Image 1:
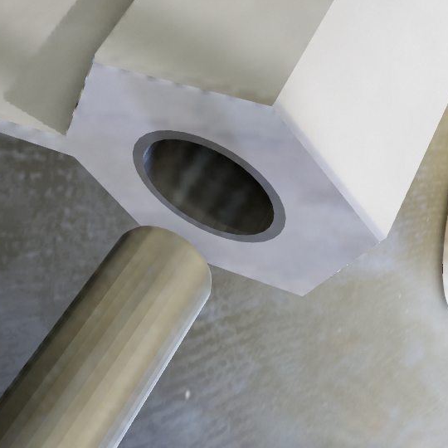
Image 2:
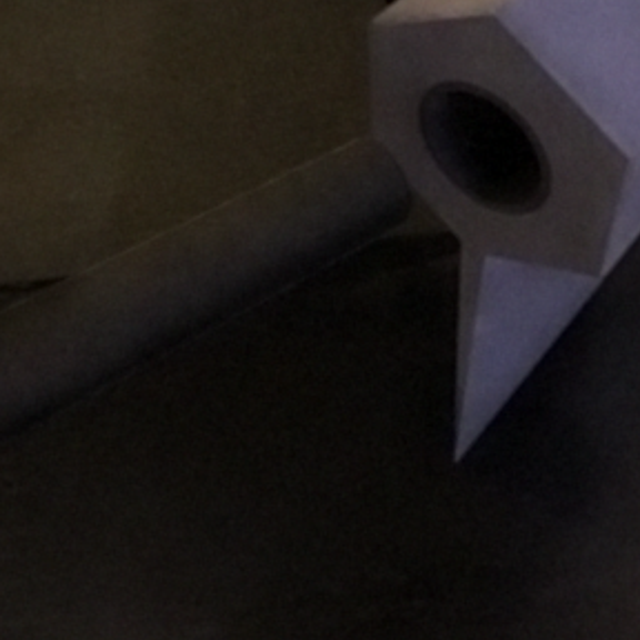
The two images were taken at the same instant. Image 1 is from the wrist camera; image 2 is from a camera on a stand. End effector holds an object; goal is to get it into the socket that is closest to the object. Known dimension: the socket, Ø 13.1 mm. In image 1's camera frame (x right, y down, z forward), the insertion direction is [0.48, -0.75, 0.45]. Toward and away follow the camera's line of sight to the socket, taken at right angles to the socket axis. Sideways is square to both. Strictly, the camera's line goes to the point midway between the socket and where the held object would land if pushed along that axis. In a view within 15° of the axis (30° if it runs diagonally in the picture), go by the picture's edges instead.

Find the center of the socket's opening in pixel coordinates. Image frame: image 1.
(206, 189)
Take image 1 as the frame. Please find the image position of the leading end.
(168, 261)
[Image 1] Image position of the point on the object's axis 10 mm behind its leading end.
(107, 350)
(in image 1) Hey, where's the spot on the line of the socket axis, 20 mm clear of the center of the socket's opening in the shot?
(95, 377)
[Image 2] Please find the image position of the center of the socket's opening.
(481, 149)
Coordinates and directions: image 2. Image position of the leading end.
(387, 177)
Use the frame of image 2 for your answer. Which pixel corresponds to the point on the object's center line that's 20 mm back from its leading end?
(185, 282)
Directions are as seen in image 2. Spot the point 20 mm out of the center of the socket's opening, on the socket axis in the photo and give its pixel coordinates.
(339, 285)
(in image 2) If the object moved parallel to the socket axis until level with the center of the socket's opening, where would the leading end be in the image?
(453, 118)
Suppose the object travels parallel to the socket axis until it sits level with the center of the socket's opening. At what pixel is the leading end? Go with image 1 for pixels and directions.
(220, 171)
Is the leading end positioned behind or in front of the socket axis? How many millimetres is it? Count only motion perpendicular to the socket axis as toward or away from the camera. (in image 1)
3.9 mm in front
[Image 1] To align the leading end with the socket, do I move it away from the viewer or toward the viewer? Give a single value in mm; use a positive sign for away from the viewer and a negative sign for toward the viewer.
3.9
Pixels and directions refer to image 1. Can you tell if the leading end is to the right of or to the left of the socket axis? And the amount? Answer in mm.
0.3 mm right
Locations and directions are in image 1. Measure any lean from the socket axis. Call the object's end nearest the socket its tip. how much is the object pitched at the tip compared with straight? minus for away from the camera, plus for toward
-13°
